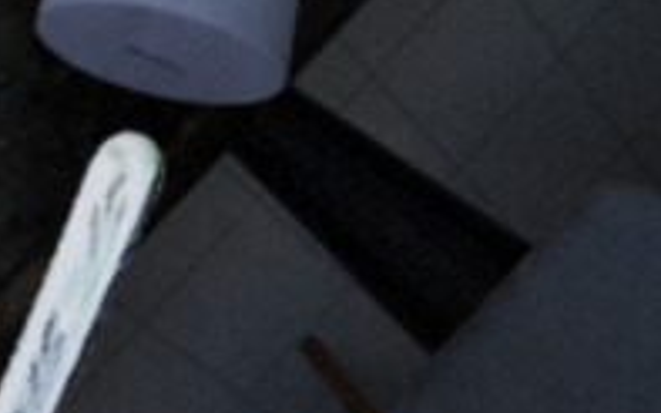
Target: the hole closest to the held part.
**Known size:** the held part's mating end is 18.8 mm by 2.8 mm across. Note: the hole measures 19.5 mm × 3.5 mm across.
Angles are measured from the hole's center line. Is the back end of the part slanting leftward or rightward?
It slants leftward.
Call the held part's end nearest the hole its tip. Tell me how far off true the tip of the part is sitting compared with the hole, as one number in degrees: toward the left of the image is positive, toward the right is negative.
-11°
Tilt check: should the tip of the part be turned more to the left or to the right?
left
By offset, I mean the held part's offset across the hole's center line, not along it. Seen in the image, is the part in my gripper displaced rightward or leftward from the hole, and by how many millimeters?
Rightward, 1 mm
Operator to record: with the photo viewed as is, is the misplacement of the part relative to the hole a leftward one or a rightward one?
Rightward
